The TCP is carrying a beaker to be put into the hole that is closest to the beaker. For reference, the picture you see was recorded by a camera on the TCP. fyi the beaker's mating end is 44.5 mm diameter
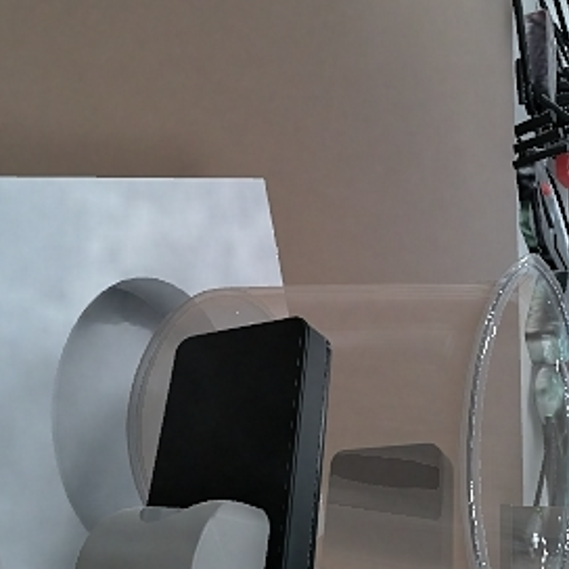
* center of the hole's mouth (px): [158, 414]
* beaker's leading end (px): [206, 414]
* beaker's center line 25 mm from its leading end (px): [328, 425]
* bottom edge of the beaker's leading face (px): [201, 536]
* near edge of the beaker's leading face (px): [119, 419]
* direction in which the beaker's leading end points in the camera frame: [-0.83, 0.03, 0.56]
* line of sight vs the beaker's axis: 50°
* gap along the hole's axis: 8.2 mm
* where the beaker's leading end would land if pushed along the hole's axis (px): [170, 416]
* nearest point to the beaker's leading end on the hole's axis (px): [195, 411]

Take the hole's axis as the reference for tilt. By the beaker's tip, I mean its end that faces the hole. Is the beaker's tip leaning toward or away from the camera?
It's leaning away from the camera.

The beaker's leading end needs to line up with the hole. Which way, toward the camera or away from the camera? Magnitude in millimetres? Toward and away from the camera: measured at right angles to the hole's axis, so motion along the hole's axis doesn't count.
3.2 mm toward

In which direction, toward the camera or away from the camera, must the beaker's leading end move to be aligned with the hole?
toward

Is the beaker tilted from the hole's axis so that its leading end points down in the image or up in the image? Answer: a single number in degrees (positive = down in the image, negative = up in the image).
-7

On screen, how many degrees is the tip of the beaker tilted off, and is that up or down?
7°, up
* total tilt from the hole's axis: 8°
